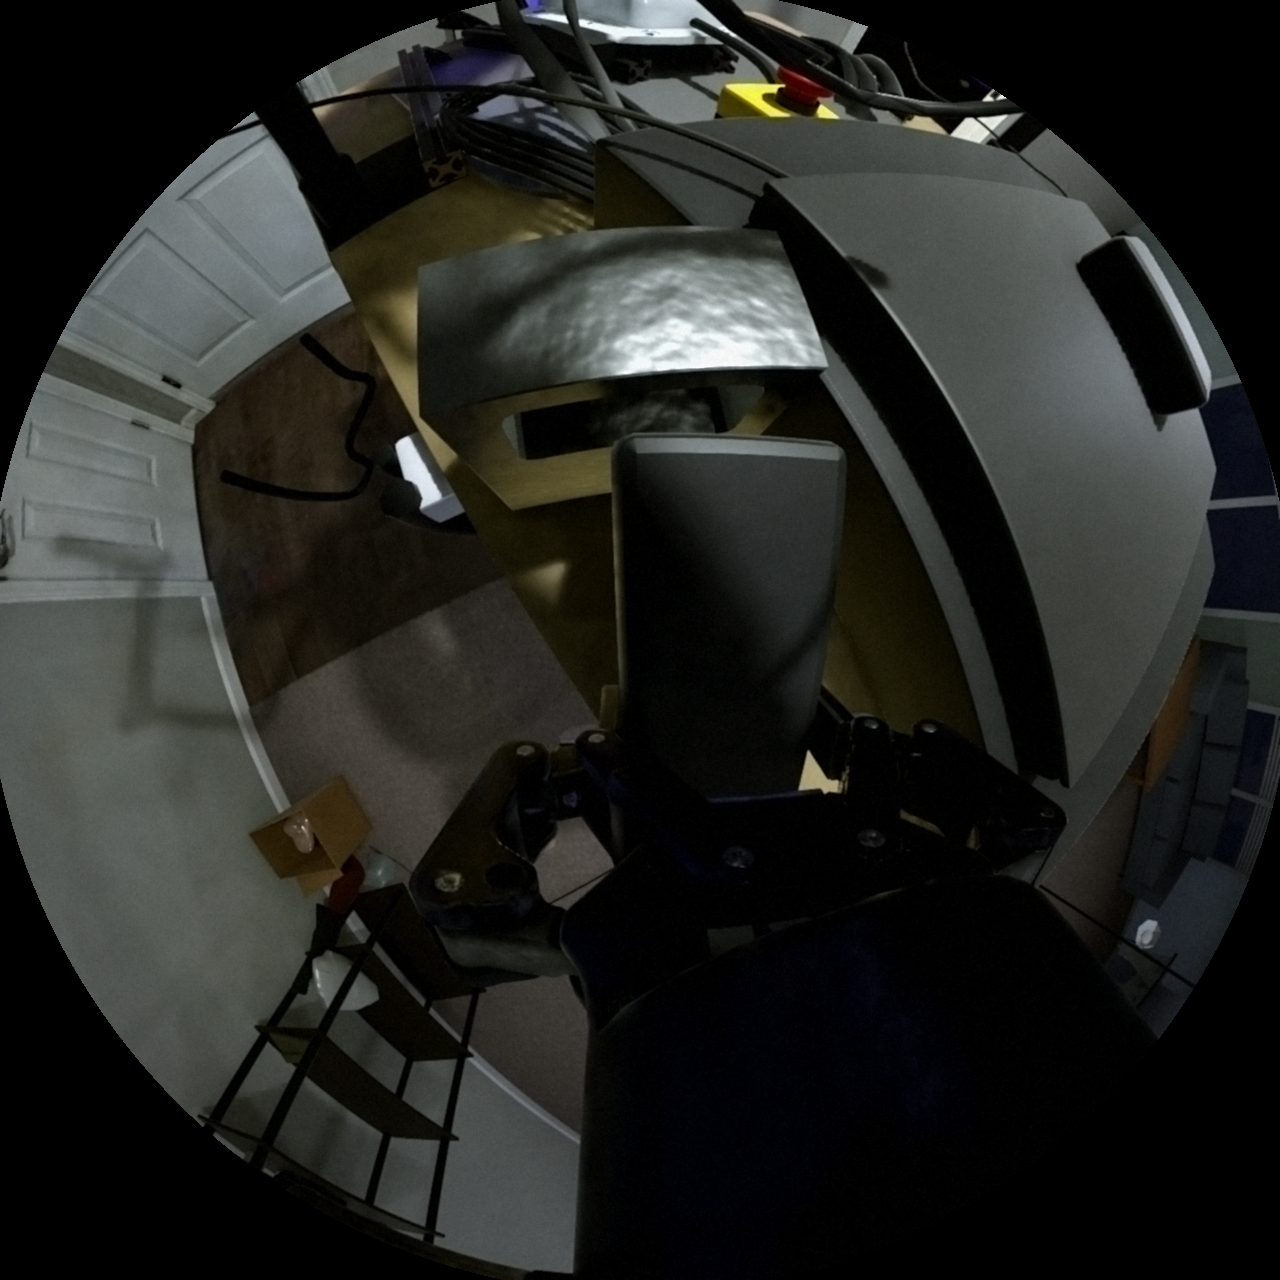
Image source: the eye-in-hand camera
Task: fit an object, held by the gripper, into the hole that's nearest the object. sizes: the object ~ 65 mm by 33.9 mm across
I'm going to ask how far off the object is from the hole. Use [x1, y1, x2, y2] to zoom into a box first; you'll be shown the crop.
[440, 320, 1190, 1070]
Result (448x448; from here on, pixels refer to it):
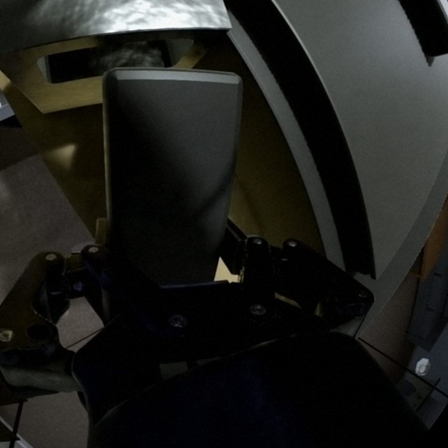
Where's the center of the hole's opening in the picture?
[115, 60]
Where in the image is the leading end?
[170, 69]
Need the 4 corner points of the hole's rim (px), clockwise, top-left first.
[33, 58], [197, 38], [173, 67], [49, 85]
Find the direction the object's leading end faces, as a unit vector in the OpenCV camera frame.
[-0.02, -0.91, -0.41]
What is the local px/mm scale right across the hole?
2.1
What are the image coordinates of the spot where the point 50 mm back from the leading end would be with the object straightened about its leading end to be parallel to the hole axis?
[190, 171]
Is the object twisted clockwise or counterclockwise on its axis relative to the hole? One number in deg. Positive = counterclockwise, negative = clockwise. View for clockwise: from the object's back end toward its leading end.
1
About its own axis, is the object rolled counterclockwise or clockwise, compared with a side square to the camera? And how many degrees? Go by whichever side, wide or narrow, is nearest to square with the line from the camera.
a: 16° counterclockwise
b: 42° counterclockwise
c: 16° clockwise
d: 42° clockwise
c
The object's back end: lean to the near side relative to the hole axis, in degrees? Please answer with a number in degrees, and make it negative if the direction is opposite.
-17
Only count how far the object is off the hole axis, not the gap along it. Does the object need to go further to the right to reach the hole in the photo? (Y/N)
N
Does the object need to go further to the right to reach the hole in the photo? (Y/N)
N
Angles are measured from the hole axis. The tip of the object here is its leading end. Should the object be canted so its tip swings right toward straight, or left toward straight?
Left
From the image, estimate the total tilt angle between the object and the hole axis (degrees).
20°
